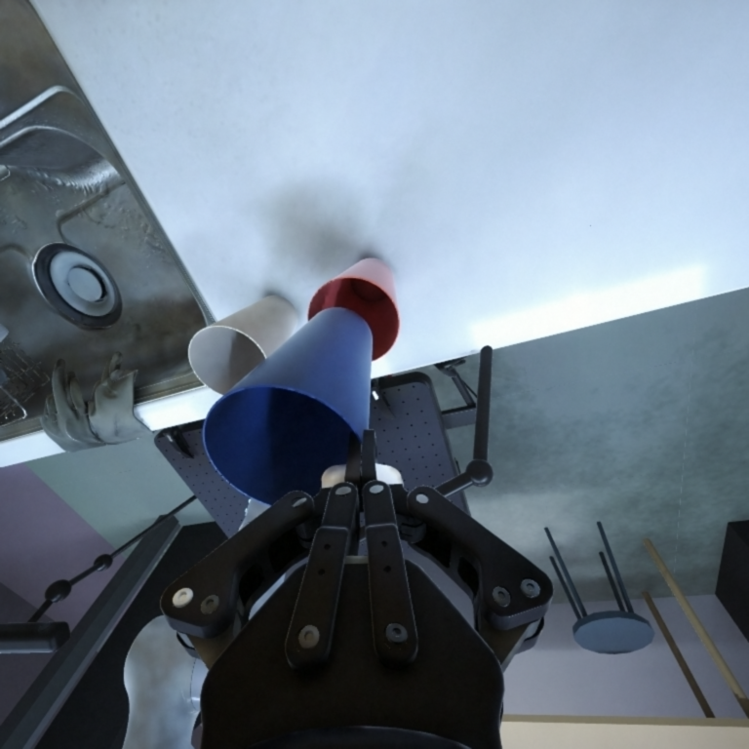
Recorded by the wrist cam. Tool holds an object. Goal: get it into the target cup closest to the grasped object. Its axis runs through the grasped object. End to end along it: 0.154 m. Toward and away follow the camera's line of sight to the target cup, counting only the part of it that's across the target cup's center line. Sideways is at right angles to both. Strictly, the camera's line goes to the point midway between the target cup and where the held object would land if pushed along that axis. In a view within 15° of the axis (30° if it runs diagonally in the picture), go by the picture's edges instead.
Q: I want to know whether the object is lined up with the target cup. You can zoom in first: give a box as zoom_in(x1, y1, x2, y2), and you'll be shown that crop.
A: zoom_in(180, 230, 510, 560)
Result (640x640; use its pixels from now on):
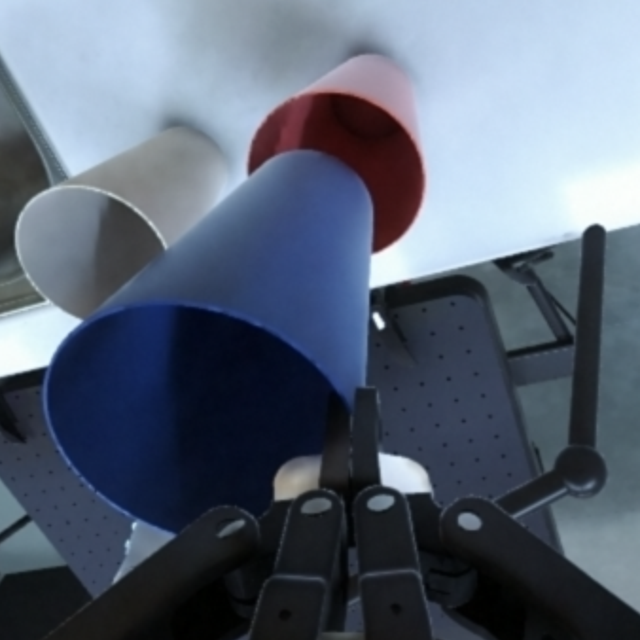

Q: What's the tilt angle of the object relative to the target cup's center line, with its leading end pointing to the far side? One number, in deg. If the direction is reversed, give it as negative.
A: 0

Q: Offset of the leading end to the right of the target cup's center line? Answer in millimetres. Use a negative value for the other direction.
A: -5.3

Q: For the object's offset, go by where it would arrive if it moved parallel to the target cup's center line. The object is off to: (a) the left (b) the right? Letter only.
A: a

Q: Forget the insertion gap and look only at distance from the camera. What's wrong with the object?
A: Too far from the camera.

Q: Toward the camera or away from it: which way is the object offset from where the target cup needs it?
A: Away

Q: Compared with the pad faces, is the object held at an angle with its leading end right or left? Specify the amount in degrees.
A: right, 7°

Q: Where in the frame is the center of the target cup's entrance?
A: (335, 180)

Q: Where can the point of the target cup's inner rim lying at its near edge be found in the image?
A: (372, 101)

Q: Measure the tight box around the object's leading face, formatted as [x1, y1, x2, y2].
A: [249, 148, 372, 263]

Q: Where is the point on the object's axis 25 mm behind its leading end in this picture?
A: (299, 232)

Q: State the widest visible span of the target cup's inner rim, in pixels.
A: 177 px

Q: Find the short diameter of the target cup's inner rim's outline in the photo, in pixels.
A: 162 px

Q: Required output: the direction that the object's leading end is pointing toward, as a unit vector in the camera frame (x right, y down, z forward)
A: [0.12, -0.51, 0.85]

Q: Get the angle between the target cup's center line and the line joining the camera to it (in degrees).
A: 24°

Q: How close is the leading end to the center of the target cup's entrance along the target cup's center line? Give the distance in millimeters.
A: 26.1 mm

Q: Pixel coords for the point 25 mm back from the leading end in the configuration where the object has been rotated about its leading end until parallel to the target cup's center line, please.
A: (299, 231)

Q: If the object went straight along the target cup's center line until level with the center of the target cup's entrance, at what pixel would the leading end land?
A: (320, 187)
